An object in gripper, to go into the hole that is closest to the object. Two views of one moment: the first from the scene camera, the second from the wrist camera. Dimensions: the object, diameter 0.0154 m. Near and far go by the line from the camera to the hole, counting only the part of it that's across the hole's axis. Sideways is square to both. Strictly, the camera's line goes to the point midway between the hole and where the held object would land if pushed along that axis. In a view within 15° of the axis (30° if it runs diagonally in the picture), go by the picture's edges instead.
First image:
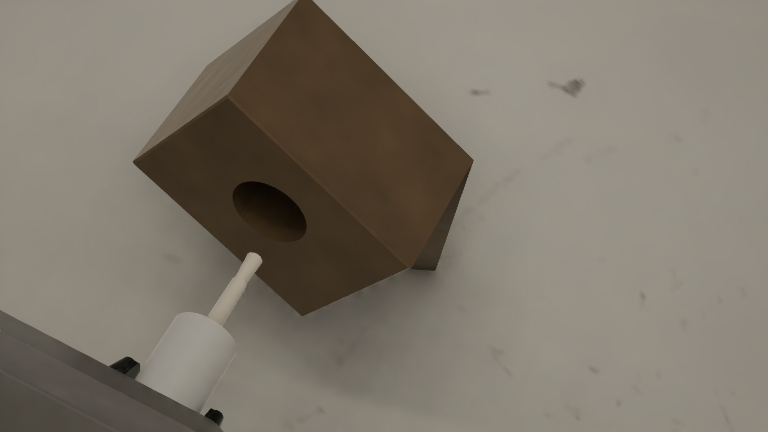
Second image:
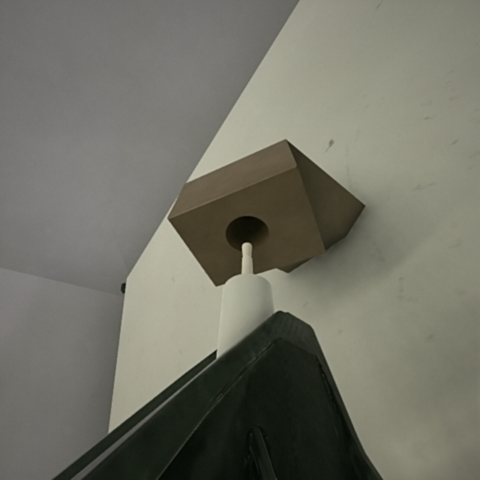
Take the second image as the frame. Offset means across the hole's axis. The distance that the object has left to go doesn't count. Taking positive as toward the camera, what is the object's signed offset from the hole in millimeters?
+5 mm

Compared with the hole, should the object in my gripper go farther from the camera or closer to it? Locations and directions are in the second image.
It should go farther from the camera.
